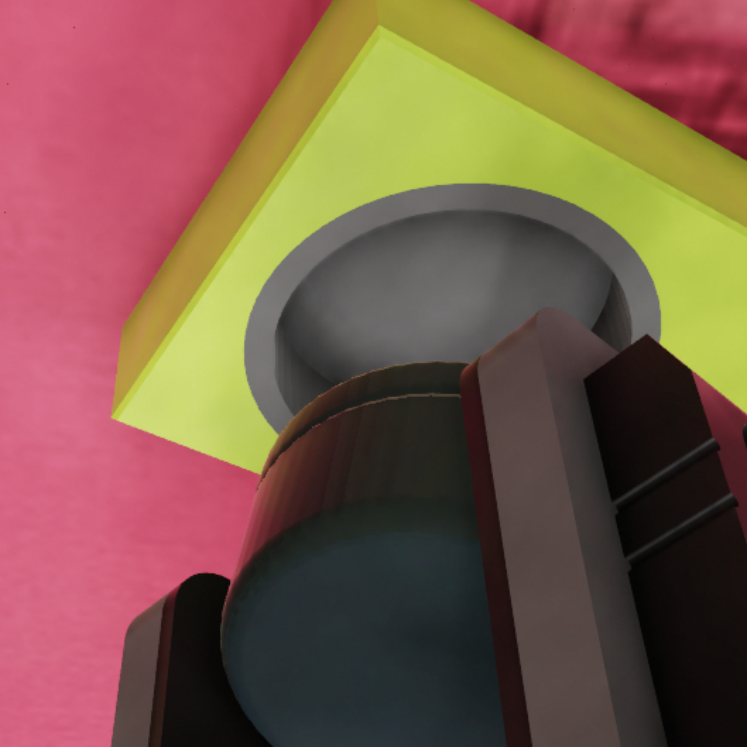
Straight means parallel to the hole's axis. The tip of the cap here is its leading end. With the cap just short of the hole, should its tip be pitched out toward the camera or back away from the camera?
Out toward the camera

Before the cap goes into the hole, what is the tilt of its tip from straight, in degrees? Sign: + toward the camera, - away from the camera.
-12°

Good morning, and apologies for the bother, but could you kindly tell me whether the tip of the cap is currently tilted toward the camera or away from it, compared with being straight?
Away

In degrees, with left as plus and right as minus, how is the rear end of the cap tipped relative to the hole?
+9°

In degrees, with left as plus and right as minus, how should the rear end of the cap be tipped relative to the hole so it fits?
-9°

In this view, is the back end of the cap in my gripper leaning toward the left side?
Yes

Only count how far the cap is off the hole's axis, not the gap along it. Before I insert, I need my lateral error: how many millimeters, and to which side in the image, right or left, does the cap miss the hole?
1.8 mm, left

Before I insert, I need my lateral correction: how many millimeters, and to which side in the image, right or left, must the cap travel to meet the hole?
1.8 mm, right

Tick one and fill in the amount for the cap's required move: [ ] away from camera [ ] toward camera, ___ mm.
Away from camera, 7.9 mm

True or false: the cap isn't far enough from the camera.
True
